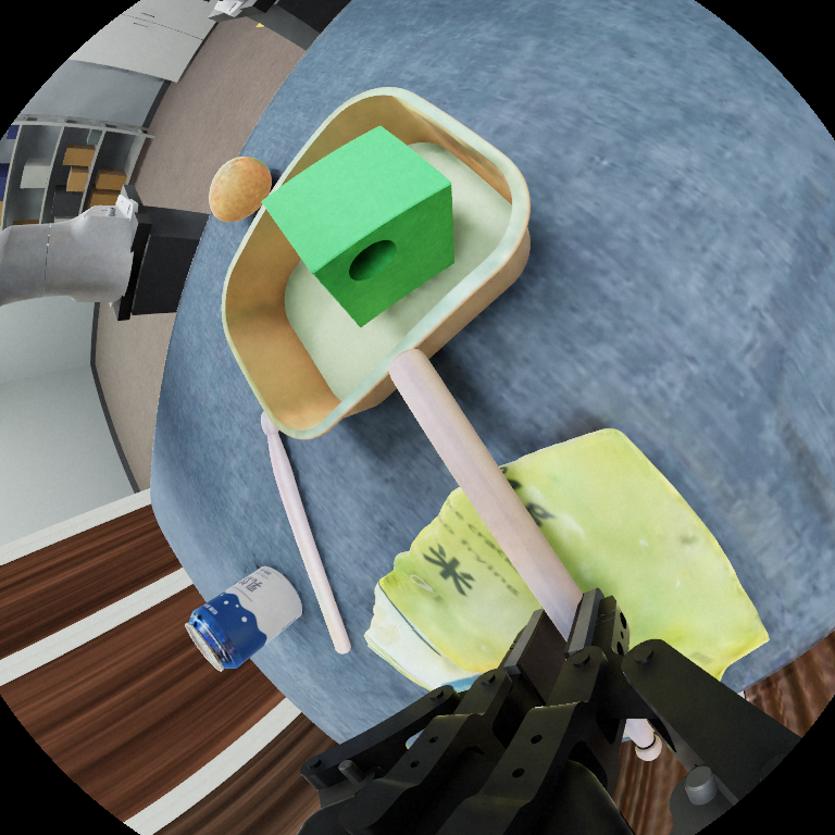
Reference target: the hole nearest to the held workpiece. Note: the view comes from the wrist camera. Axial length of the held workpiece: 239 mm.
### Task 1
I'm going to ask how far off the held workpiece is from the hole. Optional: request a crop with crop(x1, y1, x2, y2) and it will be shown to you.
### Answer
crop(240, 150, 580, 490)
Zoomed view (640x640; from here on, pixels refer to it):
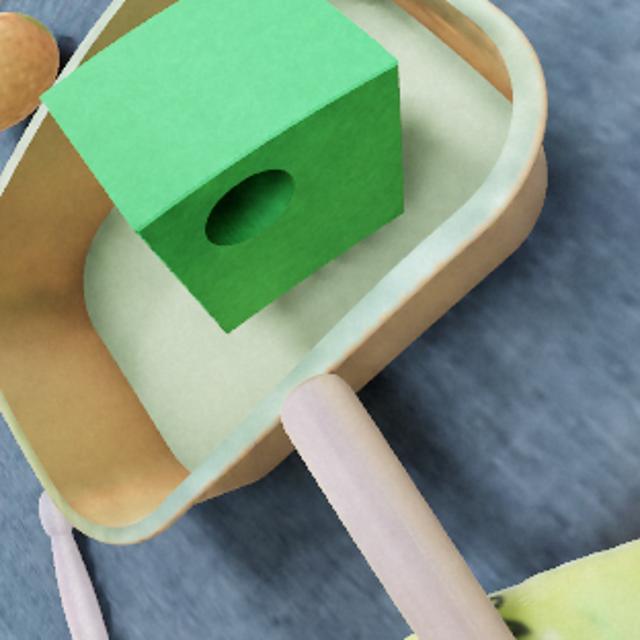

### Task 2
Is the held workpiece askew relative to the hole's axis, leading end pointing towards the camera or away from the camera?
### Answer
Away

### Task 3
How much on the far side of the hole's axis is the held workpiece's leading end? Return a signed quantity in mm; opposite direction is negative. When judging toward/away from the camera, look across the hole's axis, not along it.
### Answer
9.4

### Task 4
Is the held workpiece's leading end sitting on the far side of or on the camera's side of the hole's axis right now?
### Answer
Far side

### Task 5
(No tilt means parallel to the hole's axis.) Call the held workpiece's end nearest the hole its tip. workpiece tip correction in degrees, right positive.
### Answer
-2

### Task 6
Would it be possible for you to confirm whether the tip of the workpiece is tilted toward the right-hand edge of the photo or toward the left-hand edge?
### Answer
It is tilted toward the right-hand edge.

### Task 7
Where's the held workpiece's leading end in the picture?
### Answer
(304, 389)

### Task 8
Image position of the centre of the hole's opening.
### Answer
(250, 208)

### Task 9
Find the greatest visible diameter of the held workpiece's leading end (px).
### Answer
66 px

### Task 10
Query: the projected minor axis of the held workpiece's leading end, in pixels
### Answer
22 px

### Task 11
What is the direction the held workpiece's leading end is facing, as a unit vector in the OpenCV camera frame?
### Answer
[-0.54, -0.82, 0.17]

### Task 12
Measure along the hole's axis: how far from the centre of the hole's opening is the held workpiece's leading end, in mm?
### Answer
34.4 mm

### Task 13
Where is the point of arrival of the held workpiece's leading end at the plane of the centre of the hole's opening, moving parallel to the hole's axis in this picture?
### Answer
(212, 266)

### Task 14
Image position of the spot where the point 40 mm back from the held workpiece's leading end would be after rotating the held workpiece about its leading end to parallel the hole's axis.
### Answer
(426, 556)
